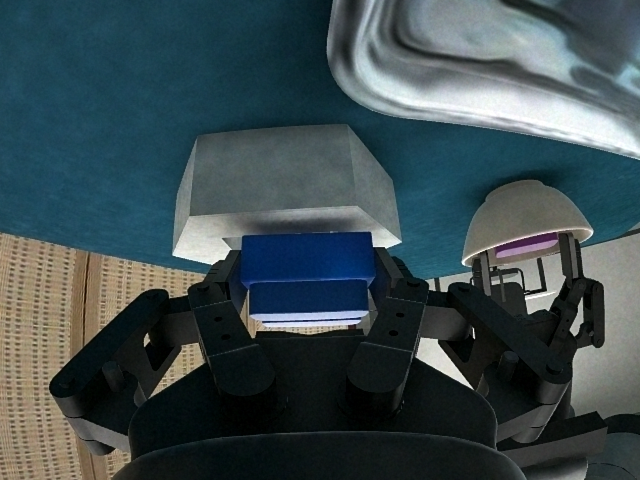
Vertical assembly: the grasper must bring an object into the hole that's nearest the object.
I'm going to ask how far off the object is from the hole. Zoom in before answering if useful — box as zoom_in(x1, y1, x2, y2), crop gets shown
zoom_in(170, 60, 480, 370)
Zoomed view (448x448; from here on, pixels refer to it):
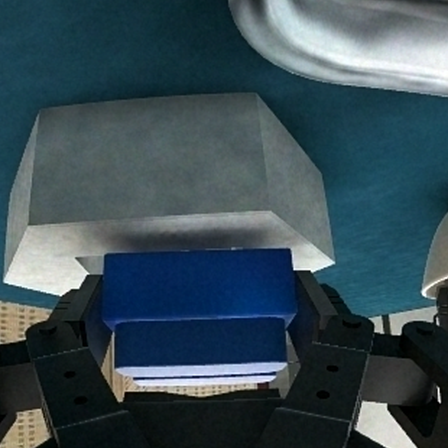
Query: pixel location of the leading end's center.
(199, 280)
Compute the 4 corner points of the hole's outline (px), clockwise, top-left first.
(73, 257), (243, 247), (234, 287), (108, 294)
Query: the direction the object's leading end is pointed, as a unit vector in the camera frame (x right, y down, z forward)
[-0.04, -0.93, 0.36]
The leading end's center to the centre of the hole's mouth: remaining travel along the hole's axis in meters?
0.0094 m
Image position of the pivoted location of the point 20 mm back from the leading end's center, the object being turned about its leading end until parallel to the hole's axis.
(202, 332)
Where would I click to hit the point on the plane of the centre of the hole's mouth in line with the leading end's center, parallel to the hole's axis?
(198, 256)
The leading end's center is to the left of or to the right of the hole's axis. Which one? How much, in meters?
Right, 0.0138 m
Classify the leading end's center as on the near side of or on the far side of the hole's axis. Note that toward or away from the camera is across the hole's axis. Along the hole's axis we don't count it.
Near side
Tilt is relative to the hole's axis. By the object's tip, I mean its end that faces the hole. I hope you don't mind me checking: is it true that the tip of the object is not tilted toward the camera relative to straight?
Yes
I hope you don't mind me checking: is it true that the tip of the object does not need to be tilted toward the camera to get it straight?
No
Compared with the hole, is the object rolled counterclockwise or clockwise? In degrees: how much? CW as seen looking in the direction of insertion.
0 degrees
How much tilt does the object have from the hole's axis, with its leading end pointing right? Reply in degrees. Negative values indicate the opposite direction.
2
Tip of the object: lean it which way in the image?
Left
